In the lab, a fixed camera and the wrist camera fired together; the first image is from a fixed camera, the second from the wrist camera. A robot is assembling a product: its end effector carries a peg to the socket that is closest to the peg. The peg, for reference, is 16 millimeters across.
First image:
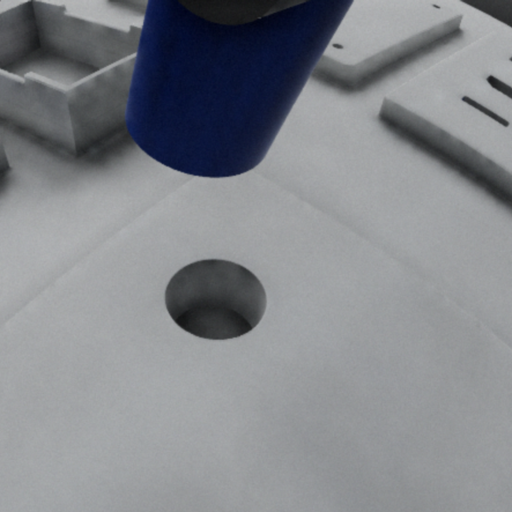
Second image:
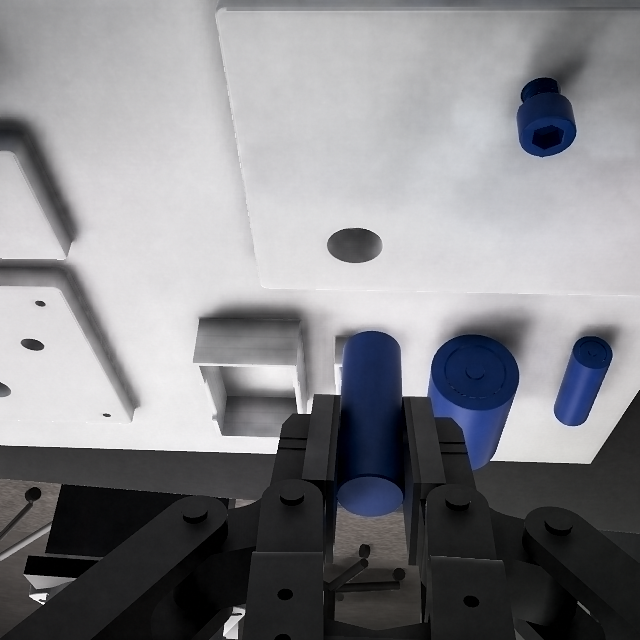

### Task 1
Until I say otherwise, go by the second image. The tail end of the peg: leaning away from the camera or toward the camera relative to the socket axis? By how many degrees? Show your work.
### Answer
If it were straight, the peg would be seen about 59° from end-on
It's seen about 43° from end-on
Its tail end leans 59 - 43 = 16° toward the camera, so its leading end points away from the camera
Answer: toward, 16°
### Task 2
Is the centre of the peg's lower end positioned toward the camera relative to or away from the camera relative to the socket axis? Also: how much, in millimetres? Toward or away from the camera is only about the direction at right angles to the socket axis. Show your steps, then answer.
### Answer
The second image: leading end at (371, 351), socket at (355, 246)
The first image: leading end at (198, 125), socket at (216, 297)
Let g be the gap along the axis, d the offset away from the second image's camera, and s the offset to the right in the second image
s ≈ 5.5 mm
In the second image it looks 28.9 mm out along the axis: 0.78 g + 0.63 d - 0.01 s = 28.9
In the first image it looks -3.5 mm across the axis (right is positive): -0.81 d - 0.59 s = -3.5
Solving: g = 36.9 mm, d = 0.3 mm
Answer: away, 0.3 mm
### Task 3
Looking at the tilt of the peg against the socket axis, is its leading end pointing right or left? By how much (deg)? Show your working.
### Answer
Leading end at (371, 351)
30 mm back along its center line: (370, 433)
If it were straight, that would be at (370, 451)
The difference has a component of 0.6 px left
At about 3.98 px/mm, that's 0.6 / 3.98 = 0.2 mm
Its tail end leans asin(0.2 / 30) = 0° that way
Answer: 0°
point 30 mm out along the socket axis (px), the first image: (228, 153)
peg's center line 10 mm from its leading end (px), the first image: (223, 58)
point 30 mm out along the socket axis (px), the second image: (352, 329)
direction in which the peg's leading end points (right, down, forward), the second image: [0.06, -0.65, 0.76]
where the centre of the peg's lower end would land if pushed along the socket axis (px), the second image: (373, 247)
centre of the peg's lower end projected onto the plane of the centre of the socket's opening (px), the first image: (192, 315)
